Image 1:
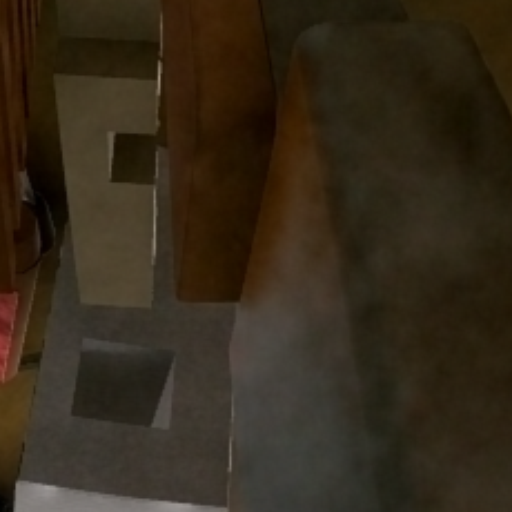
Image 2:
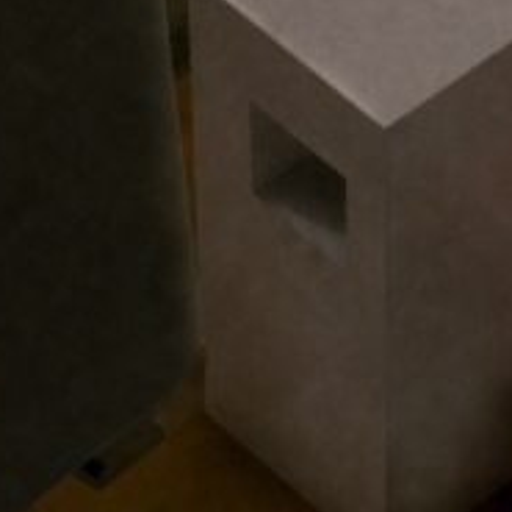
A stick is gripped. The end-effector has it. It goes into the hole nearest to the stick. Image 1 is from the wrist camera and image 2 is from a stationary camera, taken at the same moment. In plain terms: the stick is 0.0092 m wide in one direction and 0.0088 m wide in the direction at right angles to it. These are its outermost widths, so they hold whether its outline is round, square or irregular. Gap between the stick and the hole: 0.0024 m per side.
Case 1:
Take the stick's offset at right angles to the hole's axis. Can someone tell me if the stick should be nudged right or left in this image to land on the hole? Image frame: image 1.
It should be nudged right.
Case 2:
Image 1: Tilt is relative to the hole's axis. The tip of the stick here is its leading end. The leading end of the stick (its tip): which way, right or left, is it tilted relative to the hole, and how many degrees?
Right, 5°
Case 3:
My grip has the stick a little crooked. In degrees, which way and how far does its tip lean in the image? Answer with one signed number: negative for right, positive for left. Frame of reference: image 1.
-5°
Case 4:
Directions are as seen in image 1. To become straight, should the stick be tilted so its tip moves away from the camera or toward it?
It should be tilted so its tip moves toward the camera.
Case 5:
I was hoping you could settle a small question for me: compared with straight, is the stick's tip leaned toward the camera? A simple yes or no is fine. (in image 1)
No
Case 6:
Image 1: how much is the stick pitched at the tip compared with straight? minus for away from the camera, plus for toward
-9°
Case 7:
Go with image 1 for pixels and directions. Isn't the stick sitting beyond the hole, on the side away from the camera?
Yes
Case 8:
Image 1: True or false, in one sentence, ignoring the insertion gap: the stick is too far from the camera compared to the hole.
True, it is too far from the camera.
